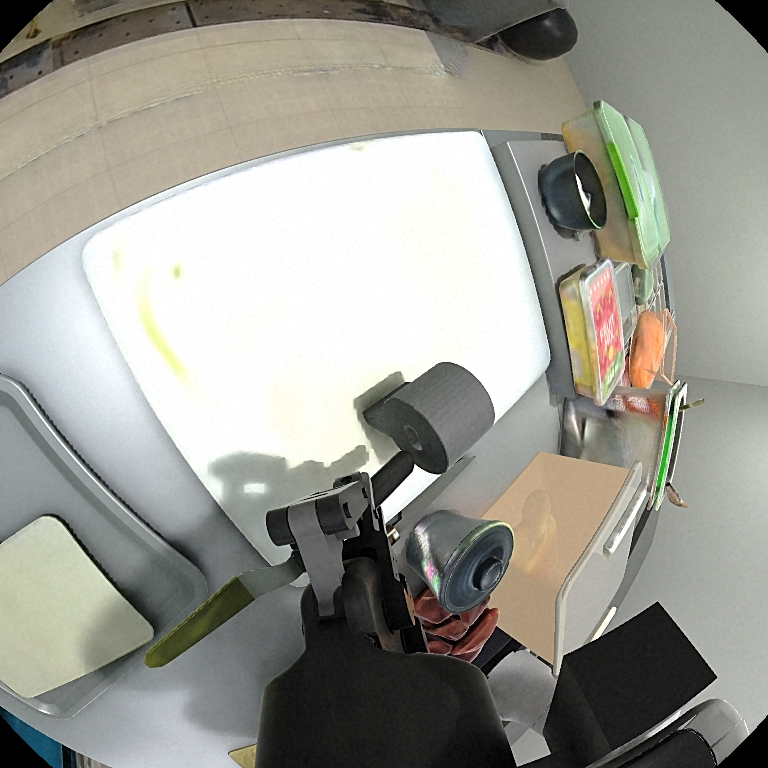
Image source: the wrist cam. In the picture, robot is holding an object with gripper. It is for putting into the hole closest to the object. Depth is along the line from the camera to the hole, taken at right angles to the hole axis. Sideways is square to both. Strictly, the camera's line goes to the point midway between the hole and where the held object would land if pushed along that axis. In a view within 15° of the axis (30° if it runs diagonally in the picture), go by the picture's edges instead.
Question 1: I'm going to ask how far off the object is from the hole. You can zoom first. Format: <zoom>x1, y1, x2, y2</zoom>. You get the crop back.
<zoom>360, 390, 470, 500</zoom>
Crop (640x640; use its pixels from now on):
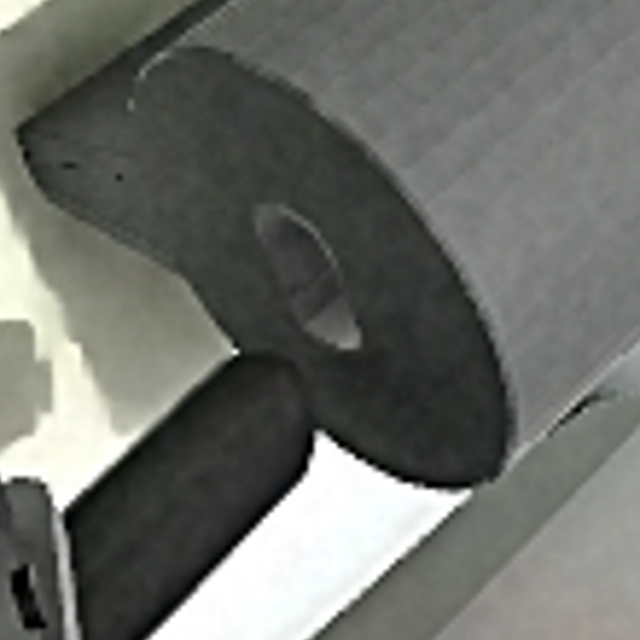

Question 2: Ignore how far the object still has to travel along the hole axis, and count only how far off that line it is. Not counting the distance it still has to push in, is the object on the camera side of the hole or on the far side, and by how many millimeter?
On the far side, 10 mm.

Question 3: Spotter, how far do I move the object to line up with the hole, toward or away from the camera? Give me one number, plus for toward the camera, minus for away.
+10 mm

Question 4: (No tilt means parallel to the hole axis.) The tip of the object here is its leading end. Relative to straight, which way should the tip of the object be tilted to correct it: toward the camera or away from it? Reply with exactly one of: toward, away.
toward

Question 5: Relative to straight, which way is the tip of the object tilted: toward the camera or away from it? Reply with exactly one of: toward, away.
away

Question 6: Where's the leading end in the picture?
(289, 392)

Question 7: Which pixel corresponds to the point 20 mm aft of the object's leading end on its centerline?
(186, 495)

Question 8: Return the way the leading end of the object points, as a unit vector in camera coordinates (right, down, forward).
[0.60, -0.43, 0.67]

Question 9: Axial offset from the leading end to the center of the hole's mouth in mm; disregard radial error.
6 mm

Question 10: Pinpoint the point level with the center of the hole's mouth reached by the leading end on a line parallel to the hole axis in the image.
(328, 360)

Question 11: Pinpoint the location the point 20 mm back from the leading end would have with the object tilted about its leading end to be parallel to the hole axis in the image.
(160, 498)

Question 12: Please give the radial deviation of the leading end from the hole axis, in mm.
13
